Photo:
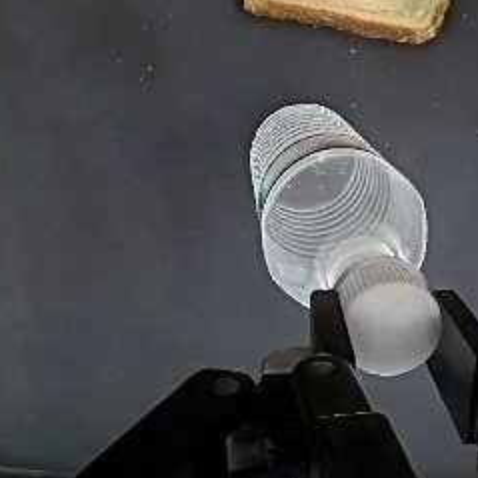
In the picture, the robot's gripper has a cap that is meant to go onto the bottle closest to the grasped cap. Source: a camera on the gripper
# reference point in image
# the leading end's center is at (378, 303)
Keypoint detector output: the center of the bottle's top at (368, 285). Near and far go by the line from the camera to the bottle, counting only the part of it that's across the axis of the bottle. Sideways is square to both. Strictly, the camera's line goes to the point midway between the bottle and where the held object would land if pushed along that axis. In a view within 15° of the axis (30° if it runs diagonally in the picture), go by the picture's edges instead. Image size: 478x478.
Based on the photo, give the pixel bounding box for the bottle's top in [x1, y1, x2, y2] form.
[331, 250, 405, 319]
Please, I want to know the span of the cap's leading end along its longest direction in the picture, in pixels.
105 px
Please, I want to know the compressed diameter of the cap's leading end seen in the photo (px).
93 px
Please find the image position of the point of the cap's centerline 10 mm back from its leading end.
(386, 319)
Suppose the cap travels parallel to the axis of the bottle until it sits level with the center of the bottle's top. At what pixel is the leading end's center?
(363, 272)
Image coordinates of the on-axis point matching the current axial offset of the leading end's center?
(384, 317)
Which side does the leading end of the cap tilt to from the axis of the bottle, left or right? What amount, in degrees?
Right, 1 degree
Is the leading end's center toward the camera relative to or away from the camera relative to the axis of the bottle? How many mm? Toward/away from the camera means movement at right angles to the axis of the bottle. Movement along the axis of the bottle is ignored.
Toward, 4.6 mm
